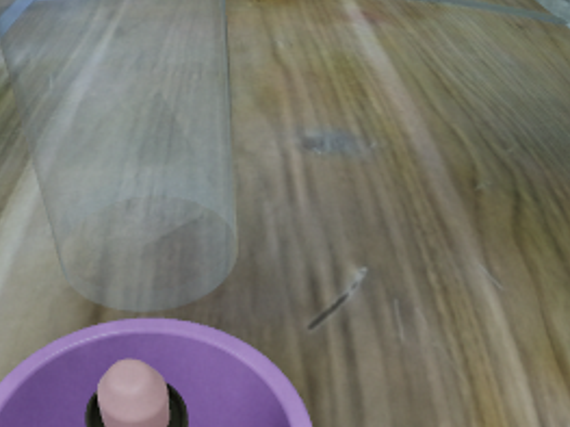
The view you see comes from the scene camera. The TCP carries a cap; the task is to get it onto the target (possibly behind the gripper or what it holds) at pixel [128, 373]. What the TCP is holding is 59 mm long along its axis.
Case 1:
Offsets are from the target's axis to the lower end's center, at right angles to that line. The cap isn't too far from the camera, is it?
No, it isn't.

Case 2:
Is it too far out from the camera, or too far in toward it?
Too far in toward the camera, 1.1 mm.

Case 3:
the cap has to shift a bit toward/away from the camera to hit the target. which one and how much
away, 1.1 mm

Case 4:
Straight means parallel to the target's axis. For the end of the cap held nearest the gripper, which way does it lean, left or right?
left

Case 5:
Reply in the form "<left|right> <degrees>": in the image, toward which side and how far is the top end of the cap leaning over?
left 2

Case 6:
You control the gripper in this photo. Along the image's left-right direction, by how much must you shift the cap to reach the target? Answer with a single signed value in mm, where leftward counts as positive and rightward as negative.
+4.4 mm
